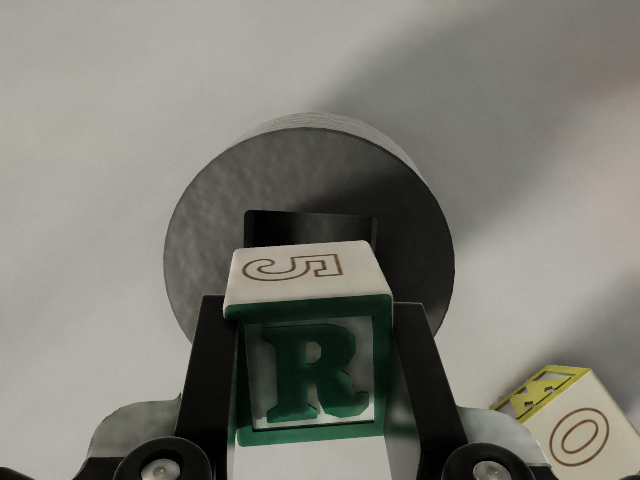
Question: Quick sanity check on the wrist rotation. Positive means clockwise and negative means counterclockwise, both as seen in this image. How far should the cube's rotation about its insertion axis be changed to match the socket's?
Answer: 5°
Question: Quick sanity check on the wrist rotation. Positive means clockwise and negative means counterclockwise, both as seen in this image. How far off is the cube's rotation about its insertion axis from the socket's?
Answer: -5°
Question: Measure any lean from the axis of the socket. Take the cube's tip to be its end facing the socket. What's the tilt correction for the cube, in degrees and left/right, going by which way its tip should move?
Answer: 6° right
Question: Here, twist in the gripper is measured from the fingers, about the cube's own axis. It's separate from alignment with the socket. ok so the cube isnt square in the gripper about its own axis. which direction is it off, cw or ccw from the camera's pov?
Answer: ccw
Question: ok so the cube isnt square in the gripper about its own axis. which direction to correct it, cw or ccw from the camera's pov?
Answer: cw
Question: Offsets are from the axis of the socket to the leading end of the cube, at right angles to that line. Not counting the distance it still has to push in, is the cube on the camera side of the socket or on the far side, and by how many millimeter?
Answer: On the far side, 3 mm.
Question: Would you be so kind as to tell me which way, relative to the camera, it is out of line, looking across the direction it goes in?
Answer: Away from the camera
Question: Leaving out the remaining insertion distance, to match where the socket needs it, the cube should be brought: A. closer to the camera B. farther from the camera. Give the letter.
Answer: A
